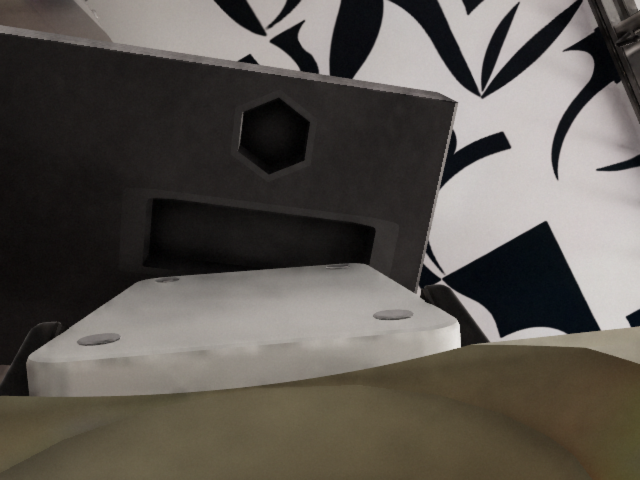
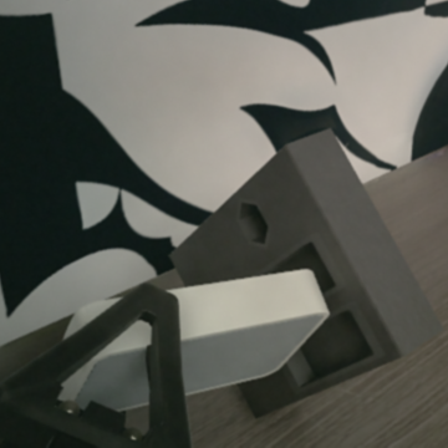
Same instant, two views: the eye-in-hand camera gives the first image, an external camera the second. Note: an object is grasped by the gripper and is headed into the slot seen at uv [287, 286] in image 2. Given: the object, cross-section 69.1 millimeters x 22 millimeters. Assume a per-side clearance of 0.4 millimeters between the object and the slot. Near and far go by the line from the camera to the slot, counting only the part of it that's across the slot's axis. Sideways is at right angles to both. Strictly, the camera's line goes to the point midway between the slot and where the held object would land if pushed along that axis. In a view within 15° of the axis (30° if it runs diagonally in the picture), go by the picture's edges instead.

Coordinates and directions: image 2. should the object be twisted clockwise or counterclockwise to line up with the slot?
clockwise

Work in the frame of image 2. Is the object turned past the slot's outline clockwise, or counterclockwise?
counterclockwise

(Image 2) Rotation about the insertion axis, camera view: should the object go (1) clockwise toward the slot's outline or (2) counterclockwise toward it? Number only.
1

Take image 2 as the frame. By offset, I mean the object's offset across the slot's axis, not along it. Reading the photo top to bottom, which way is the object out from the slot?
Toward the bottom

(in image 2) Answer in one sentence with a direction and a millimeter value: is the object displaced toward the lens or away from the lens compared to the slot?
It is displaced 2 mm toward the lens.

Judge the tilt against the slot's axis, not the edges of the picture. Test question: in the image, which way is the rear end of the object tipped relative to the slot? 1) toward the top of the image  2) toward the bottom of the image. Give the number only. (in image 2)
1
